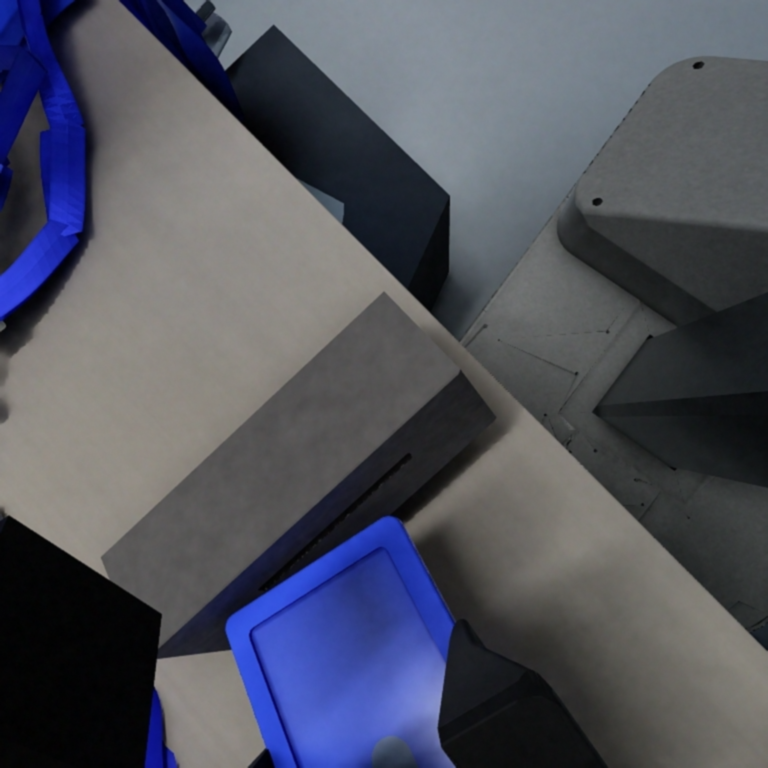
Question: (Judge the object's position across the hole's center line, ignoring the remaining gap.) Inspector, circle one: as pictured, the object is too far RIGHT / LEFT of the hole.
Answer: Left
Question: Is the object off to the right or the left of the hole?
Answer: It's off to the left.
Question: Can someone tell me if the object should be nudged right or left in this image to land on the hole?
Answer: It should be nudged right.
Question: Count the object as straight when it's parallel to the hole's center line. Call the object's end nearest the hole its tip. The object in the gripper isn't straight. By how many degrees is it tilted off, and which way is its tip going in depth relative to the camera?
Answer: 5°, tip toward the camera
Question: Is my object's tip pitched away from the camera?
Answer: No.
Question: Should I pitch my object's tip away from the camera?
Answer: Yes.
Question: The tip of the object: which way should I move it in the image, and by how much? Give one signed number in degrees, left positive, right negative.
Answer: 8°
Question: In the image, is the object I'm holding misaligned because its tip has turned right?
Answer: Yes
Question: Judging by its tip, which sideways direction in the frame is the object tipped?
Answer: Right
